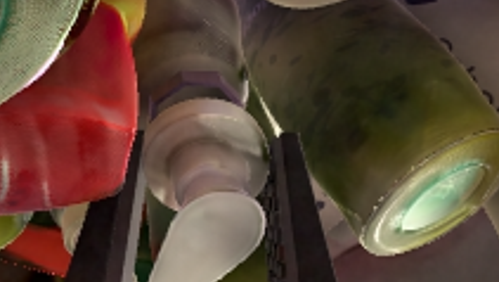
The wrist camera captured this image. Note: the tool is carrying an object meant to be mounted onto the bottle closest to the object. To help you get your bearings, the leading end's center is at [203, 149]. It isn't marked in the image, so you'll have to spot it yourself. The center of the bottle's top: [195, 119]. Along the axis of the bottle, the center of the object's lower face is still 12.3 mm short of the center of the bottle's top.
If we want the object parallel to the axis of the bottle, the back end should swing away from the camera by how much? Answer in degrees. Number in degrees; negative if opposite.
7

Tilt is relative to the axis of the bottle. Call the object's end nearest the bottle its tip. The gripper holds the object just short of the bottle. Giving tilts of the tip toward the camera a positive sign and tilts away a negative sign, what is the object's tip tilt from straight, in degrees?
-7°

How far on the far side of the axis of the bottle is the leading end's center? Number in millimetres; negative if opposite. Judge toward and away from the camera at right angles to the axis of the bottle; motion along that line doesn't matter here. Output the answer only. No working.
-1

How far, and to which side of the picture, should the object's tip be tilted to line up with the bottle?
5° to the left
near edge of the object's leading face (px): [191, 97]
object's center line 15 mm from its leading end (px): [207, 190]
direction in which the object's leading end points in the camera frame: [-0.07, -0.45, 0.89]
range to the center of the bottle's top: 15.3 cm
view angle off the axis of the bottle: 41 degrees
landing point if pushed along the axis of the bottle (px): [195, 117]
